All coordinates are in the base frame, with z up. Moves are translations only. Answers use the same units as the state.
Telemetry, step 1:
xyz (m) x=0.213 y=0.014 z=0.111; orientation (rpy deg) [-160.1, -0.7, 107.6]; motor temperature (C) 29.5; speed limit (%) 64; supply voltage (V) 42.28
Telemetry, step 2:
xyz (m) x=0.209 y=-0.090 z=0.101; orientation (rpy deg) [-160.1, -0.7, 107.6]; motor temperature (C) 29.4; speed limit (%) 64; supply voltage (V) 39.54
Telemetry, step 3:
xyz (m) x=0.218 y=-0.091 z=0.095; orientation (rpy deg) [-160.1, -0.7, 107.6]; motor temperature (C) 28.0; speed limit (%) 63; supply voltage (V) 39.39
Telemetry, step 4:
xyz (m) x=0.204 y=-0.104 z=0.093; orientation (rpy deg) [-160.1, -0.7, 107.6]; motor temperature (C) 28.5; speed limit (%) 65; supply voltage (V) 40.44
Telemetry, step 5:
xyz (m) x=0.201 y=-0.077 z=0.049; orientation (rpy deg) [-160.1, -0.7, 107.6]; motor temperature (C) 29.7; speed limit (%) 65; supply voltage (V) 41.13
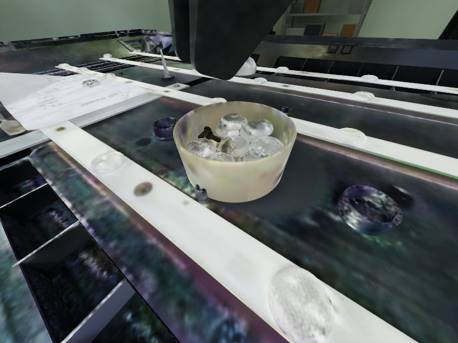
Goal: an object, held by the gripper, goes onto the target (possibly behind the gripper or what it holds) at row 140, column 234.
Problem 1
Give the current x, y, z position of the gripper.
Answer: x=0.201 y=-0.077 z=0.049

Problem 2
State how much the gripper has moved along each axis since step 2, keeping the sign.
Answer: x=-0.008 y=0.013 z=-0.052

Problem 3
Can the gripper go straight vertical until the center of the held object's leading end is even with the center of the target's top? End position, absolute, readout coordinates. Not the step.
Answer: x=0.201 y=-0.077 z=0.017

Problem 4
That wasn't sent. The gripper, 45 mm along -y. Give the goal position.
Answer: x=0.201 y=-0.122 z=0.049

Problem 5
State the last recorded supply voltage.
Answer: 41.13 V
